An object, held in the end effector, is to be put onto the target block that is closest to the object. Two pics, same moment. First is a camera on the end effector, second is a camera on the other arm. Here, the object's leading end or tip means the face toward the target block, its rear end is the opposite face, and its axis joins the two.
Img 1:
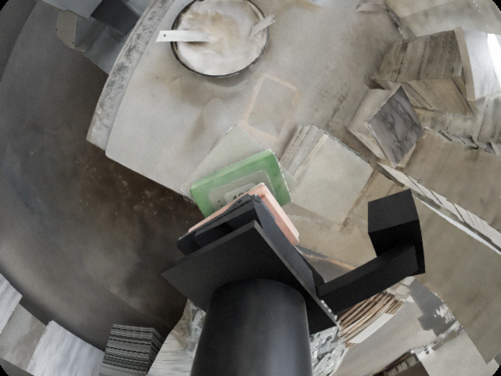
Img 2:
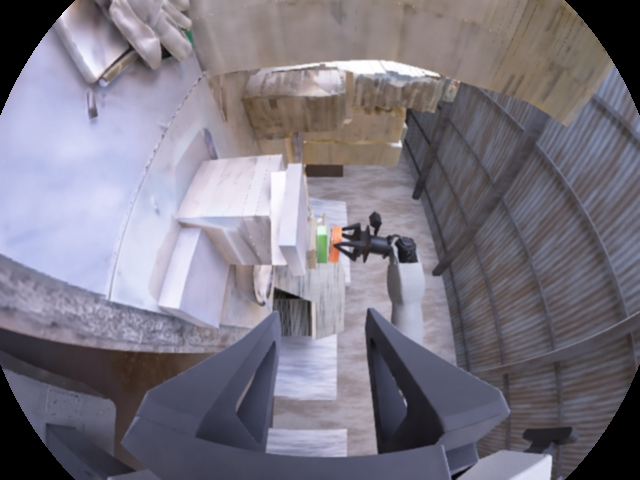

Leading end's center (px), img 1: [241, 228]
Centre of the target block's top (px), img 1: [242, 197]
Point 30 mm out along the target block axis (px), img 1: [244, 210]
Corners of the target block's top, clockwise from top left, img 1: [188, 190], [275, 153], [293, 202], [214, 234]
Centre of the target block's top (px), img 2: [327, 244]
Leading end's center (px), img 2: [329, 244]
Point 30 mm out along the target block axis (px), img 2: [337, 244]
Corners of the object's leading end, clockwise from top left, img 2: [331, 225], [330, 238], [328, 262], [329, 248]
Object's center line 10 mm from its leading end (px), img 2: [333, 244]
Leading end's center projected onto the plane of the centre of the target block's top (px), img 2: [327, 244]
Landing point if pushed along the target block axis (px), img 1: [240, 224]
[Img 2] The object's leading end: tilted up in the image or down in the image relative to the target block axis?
Up
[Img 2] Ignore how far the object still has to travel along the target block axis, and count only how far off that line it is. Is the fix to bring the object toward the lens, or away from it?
Toward the lens, 33 mm.
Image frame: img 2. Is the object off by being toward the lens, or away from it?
Away from the lens, 33 mm.
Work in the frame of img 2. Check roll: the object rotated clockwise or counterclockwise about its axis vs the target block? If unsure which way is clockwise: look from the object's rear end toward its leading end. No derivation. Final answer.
Counterclockwise
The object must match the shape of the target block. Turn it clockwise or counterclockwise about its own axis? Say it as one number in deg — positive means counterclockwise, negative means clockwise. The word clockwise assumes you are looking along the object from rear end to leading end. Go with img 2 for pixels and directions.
-13
